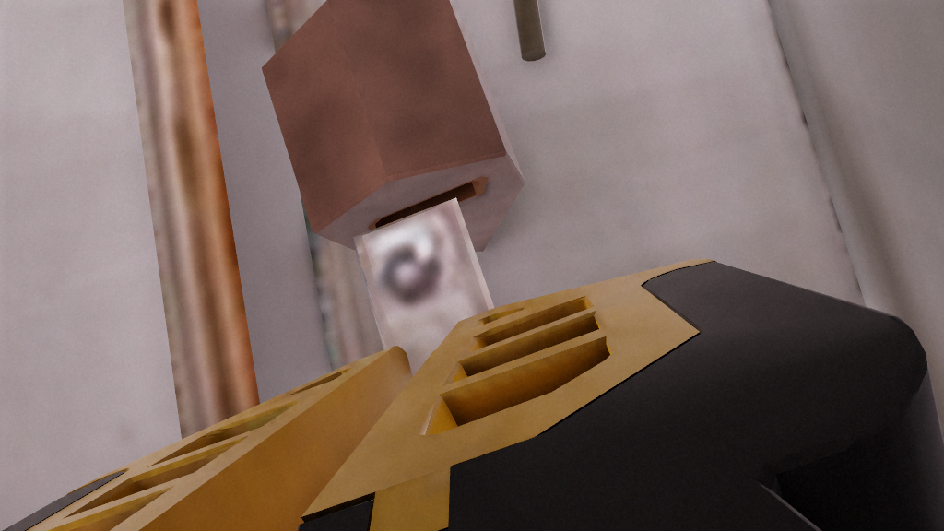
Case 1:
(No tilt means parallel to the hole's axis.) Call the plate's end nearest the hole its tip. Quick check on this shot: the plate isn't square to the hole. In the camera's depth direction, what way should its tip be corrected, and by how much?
Toward the camera, 4°

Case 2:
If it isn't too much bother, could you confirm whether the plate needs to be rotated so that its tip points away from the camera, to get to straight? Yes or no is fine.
No

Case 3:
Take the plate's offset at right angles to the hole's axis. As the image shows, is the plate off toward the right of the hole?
No

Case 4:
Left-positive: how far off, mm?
3.7 mm

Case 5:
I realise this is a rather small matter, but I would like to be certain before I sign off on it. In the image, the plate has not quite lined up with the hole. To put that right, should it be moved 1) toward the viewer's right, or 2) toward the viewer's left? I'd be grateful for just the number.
1

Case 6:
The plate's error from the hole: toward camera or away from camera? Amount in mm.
Toward camera, 10.7 mm.

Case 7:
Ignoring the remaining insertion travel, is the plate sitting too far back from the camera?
No.

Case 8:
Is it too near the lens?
Yes
